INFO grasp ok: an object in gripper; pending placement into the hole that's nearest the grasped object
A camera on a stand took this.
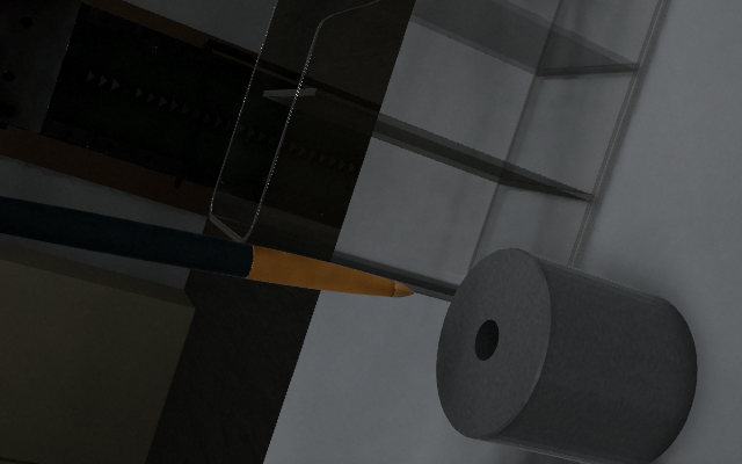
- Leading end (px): (414, 293)
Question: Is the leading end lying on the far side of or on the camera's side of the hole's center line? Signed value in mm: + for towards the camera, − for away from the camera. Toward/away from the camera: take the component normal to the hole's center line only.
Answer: -6
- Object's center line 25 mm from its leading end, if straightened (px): (320, 265)
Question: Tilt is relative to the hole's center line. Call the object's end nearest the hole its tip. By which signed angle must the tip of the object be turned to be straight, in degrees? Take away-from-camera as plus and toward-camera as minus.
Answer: -3°
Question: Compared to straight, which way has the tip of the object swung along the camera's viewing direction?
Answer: Away from the camera
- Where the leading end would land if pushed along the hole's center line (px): (481, 312)
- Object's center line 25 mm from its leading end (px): (319, 275)
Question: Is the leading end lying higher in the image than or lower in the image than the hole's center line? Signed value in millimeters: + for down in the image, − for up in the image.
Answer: -6
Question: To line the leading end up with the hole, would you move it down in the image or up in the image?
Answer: Down
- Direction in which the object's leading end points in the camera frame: [0.88, 0.20, 0.43]
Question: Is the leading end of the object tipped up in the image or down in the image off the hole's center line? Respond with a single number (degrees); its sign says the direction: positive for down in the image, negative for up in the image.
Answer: -5
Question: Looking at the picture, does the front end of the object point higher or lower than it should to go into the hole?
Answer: higher
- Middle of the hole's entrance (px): (486, 340)
